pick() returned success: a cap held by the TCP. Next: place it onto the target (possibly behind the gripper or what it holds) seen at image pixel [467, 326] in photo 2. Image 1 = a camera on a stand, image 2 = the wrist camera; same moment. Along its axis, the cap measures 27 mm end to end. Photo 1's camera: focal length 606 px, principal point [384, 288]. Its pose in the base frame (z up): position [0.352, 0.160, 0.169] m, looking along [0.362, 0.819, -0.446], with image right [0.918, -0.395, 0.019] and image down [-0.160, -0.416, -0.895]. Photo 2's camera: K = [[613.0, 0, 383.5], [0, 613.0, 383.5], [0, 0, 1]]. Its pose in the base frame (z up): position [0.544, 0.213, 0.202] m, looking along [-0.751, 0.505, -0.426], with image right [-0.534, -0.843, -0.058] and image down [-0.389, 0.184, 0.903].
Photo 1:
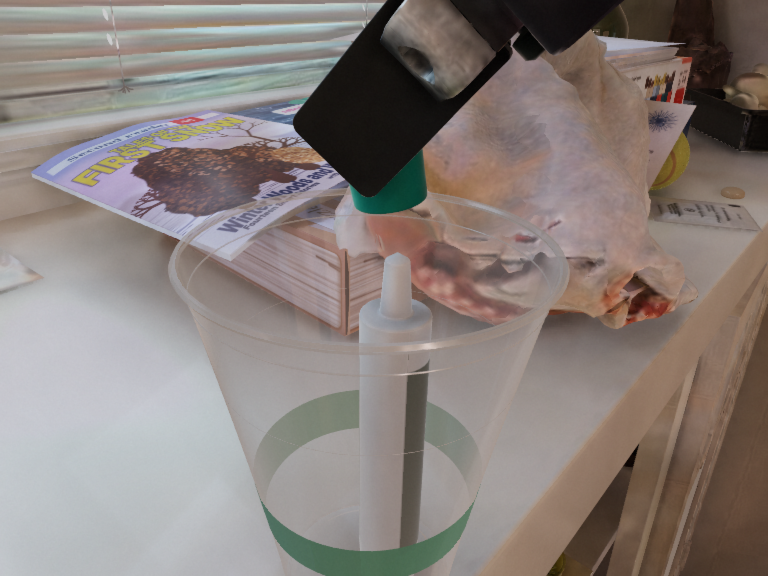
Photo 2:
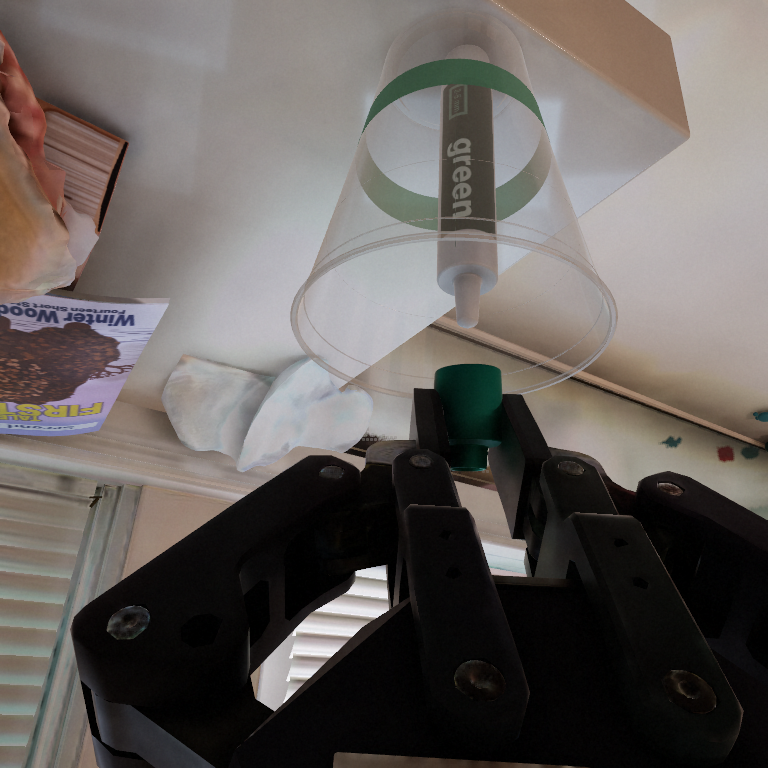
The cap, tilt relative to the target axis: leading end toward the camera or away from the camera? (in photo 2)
Toward

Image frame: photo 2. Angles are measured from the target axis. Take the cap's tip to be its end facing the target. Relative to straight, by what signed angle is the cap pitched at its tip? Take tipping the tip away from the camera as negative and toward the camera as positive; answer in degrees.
+11°

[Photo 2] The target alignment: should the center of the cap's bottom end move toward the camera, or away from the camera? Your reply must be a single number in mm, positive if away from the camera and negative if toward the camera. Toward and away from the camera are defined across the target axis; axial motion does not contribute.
-2

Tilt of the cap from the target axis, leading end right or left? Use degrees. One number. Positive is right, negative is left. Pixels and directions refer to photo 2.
1
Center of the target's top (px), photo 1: [397, 254]
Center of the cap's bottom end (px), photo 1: [391, 201]
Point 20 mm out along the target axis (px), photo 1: [400, 170]
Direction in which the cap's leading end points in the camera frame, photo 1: [0.17, 0.89, 0.42]
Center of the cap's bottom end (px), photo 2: [467, 370]
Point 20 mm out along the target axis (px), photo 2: [467, 390]
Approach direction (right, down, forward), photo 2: [0.06, -0.90, 0.43]
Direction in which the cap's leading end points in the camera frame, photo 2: [0.04, -0.97, 0.24]
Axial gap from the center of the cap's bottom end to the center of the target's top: 13 mm
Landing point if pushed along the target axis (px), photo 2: [467, 330]
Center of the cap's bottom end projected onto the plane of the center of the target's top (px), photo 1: [389, 254]

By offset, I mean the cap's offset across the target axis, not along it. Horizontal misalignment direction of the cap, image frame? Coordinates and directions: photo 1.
left

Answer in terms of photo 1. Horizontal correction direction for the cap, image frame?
right
